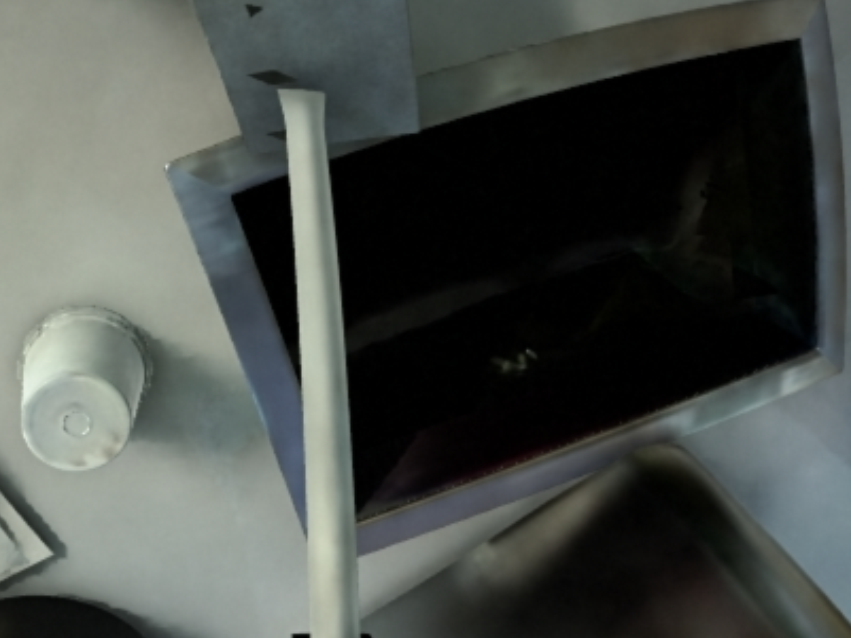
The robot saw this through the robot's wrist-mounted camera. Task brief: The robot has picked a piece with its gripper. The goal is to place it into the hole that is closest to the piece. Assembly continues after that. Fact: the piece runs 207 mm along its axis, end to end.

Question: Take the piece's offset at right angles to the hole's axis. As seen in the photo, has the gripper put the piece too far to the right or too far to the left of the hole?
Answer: It has put it too far to the right.

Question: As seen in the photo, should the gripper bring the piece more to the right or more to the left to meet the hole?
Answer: It should bring it more to the left.

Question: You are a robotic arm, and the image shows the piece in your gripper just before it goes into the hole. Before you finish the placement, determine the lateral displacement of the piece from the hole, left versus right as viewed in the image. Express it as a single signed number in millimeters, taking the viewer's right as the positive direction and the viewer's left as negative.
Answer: +7 mm
